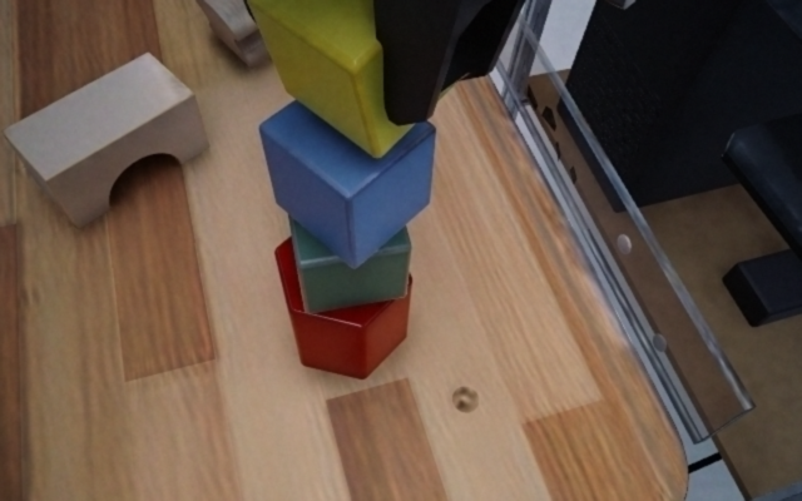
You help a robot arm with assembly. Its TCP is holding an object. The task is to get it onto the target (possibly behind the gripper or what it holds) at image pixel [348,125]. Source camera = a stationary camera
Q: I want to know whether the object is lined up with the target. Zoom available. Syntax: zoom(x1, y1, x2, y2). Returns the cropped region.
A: zoom(160, 0, 570, 410)
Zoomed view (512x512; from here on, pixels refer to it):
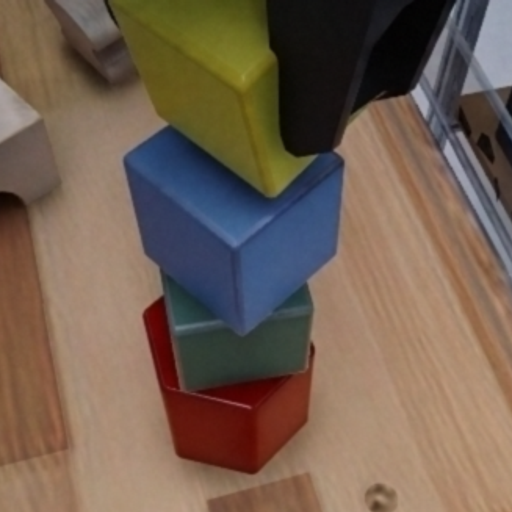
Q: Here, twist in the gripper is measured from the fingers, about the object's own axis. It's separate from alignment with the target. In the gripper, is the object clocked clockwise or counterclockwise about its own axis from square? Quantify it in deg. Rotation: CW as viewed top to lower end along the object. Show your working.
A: Across its lower end, its midline runs from (211, 159) to (325, 52)
Square in the fingers, that would run from (213, 160) to (323, 50)
So it's rolled about 2° clockwise
=> Clockwise, 2°
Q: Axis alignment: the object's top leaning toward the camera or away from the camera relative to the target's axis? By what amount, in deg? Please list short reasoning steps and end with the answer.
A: Lower end at (269, 104)
20 mm back along its center line: (252, 22)
If it were straight, that would be at (273, 10)
The difference has a component of 10.5 px toward the camera
At about 4.32 px/mm, that's 10.5 / 4.32 = 2.4 mm
Its top leans asin(2.4 / 20) = 7° that way, so its lower end points away from the camera
=> Toward, 7°
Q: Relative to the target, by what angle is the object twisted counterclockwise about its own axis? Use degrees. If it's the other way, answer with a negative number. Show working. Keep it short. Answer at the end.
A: Across its lower end, its midline runs from (211, 159) to (325, 52)
Matched to the target, that would run from (211, 159) to (325, 51)
So it's rolled about 0°
=> 0
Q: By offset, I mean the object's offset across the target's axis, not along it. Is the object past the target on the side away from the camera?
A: Yes
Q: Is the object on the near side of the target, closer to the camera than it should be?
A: No
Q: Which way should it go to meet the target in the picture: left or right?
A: Left
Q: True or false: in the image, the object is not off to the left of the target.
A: True
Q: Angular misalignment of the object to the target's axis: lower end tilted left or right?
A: Right
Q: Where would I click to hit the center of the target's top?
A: (234, 156)
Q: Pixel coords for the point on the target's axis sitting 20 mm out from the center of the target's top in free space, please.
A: (233, 71)
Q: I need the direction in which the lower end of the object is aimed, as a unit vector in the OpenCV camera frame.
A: [0.10, 0.41, 0.91]
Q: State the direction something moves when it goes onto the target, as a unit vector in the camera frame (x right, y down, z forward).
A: [-0.06, 0.52, 0.85]
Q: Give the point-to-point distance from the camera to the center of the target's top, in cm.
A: 15.2 cm
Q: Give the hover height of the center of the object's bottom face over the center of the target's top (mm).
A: 7.6 mm
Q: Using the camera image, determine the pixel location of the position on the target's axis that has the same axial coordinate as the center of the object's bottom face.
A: (234, 126)
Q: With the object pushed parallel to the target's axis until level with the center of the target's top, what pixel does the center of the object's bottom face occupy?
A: (268, 134)
